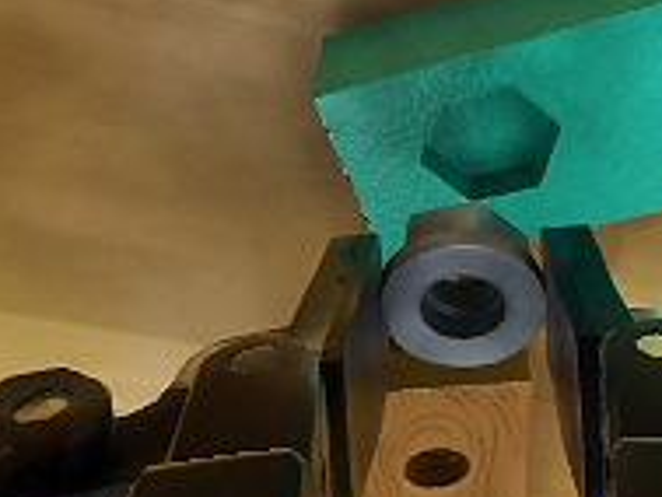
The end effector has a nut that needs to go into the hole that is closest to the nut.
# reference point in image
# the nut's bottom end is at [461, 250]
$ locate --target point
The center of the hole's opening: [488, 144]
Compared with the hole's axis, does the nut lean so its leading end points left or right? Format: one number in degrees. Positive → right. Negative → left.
1

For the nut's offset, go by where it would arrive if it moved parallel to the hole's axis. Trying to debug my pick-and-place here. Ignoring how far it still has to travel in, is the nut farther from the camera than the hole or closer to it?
Farther

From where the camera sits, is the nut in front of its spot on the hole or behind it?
behind

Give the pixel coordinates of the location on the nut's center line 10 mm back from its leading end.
[462, 298]

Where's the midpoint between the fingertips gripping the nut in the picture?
[463, 293]

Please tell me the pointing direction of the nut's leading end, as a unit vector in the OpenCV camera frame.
[0.00, -0.48, 0.88]

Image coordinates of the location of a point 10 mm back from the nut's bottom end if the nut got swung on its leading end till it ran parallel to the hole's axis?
[463, 299]

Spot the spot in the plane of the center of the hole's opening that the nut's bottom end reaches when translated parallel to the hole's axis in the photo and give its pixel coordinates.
[457, 178]

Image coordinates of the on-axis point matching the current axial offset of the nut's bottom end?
[496, 214]

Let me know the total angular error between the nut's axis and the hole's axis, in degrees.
1°
